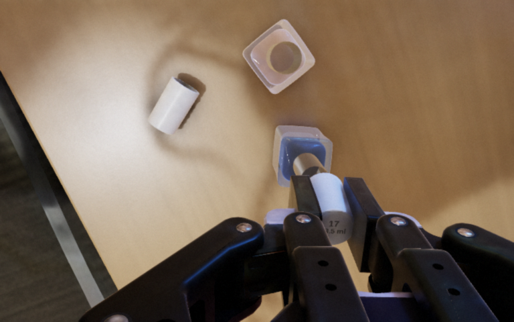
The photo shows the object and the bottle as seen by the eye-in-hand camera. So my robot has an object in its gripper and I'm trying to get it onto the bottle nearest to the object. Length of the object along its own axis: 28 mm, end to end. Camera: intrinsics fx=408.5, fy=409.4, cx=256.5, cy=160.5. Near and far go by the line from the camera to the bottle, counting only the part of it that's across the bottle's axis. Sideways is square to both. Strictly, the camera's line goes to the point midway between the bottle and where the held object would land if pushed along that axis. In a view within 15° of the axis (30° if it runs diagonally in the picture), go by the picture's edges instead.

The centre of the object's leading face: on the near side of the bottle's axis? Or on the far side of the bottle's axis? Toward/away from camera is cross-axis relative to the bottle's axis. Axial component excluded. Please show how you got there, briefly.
Leading end at [323, 190], bottle at [315, 180]
Gap along the axis ≈ 4.6 mm
Pushed straight on, it lands at [321, 186]
Its miss has a component of 8.4 px to the far side
Scale that way ≈ 2.13 px/mm
Offset = 8.4 / 2.13 = 3.9 mm
So: far side

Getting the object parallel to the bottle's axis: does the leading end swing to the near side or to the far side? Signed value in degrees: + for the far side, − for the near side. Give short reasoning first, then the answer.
Leading end at [323, 190]
20 mm back along its center line: [330, 216]
If it were straight, that would be at [333, 206]
The difference has a component of 7.6 px to the far side
At about 2.39 px/mm, that's 7.6 / 2.39 = 3.2 mm
Its back end leans asin(3.2 / 20) = 9° that way, so its leading end points to the near side
So: 9
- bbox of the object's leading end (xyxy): [303, 172, 343, 206]
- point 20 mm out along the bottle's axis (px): [324, 195]
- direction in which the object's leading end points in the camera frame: [0.00, -0.45, 0.89]
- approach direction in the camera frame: [-0.04, -0.25, 0.97]
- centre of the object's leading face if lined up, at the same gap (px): [316, 183]
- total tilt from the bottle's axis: 13°
